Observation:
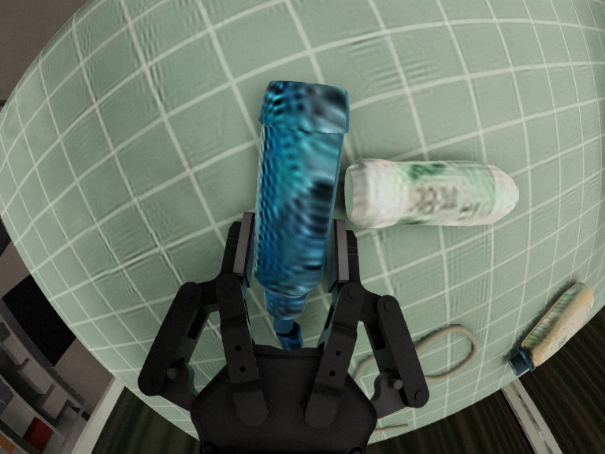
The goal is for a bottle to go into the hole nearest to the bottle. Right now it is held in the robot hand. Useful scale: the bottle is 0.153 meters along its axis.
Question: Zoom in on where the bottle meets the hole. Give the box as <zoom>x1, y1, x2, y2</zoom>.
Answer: <zoom>230, 250, 330, 350</zoom>
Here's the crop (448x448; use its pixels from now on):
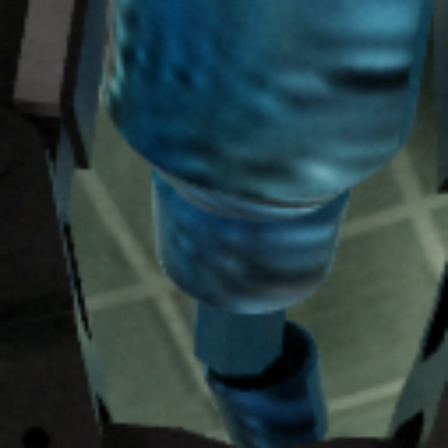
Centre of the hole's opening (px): (257, 353)
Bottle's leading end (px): (236, 342)
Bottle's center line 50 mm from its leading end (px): (259, 98)
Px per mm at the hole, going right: 6.2
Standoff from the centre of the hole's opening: 3.1 mm
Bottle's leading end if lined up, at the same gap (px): (254, 339)
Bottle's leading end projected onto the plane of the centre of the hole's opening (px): (239, 355)
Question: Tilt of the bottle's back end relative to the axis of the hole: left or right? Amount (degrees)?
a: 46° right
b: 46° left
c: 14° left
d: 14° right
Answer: d
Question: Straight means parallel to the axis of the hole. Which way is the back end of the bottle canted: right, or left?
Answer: It's canted right.
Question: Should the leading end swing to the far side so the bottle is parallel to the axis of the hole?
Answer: No
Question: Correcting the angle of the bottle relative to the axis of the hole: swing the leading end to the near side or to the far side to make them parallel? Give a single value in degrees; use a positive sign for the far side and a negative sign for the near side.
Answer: -9
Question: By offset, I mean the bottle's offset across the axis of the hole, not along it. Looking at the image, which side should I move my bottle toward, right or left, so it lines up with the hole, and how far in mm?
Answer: Right, 2.9 mm
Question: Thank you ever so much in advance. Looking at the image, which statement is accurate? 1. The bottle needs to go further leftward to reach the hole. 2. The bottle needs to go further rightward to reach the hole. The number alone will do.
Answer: 2
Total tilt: 16°
